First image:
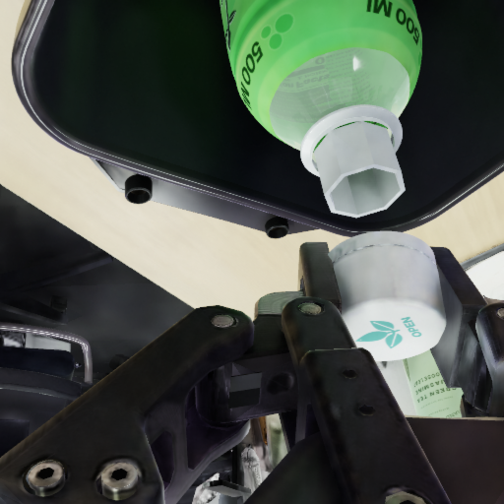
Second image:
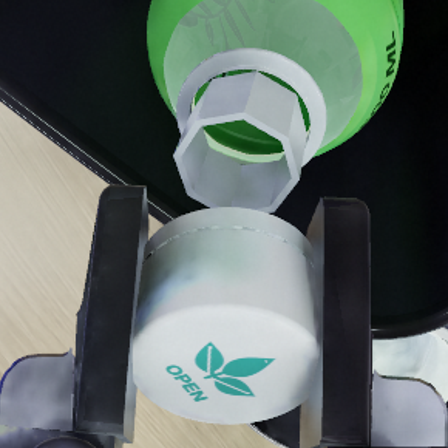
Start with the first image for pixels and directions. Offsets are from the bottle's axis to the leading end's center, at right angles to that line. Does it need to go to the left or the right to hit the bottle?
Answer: right

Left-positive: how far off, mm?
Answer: 2.3 mm

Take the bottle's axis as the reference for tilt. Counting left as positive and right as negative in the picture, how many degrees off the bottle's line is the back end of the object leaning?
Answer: 7°

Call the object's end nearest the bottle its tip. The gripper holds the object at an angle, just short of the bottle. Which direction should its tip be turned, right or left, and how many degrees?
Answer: Left, 7 degrees

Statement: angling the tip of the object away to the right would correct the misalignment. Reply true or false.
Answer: false

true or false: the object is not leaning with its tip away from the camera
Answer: false

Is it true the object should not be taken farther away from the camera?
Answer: No

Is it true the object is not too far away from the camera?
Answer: Yes
